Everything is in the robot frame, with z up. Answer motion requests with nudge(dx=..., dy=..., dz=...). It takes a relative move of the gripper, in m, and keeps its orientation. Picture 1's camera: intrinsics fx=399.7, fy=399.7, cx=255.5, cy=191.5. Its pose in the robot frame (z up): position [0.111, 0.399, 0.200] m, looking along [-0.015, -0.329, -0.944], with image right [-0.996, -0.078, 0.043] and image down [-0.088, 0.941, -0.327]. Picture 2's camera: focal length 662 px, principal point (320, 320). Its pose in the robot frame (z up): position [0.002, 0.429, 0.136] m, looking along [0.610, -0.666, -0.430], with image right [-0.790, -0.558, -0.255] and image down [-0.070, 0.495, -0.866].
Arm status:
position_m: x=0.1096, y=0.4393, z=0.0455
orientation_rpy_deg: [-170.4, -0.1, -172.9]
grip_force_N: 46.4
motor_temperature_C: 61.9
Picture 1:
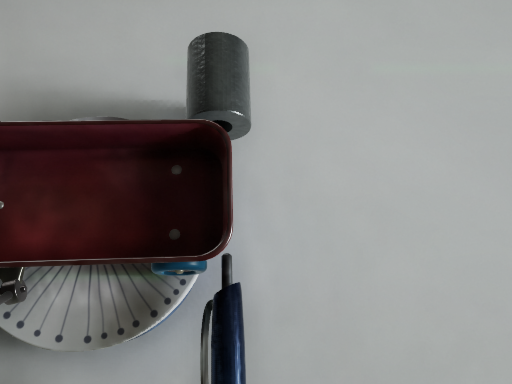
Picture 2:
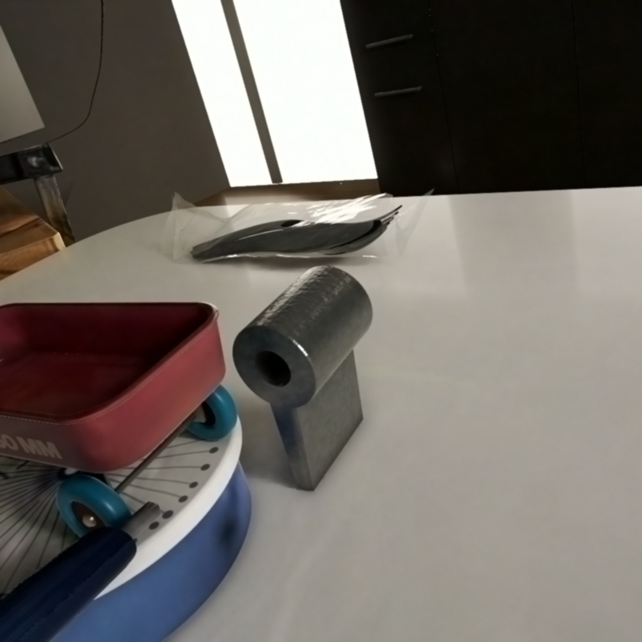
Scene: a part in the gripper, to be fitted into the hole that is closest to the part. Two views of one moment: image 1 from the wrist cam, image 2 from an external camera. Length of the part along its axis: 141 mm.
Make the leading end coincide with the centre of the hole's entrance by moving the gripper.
nudge(dx=0.0089, dy=-0.0537, dz=0.0004)
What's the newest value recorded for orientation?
[-170.4, -0.1, -172.9]
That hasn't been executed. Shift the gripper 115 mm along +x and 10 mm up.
nudge(dx=0.1150, dy=0.0000, dz=0.0100)
